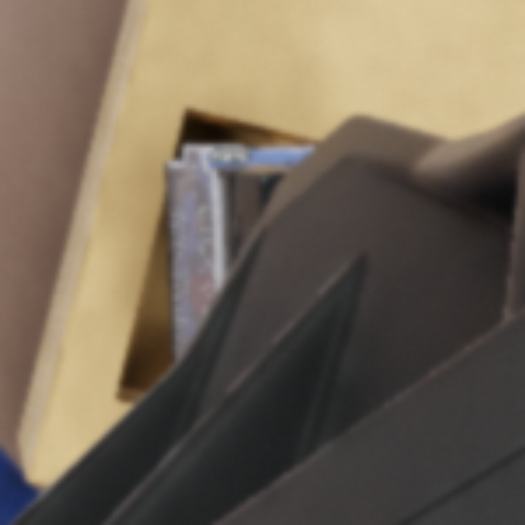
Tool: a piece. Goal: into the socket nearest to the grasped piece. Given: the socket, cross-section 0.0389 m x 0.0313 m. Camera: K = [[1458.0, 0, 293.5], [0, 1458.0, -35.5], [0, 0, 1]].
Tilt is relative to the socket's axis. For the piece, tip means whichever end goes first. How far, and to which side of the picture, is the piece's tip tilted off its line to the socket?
7° to the left
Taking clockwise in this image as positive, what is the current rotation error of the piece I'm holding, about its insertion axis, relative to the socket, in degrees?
-16°
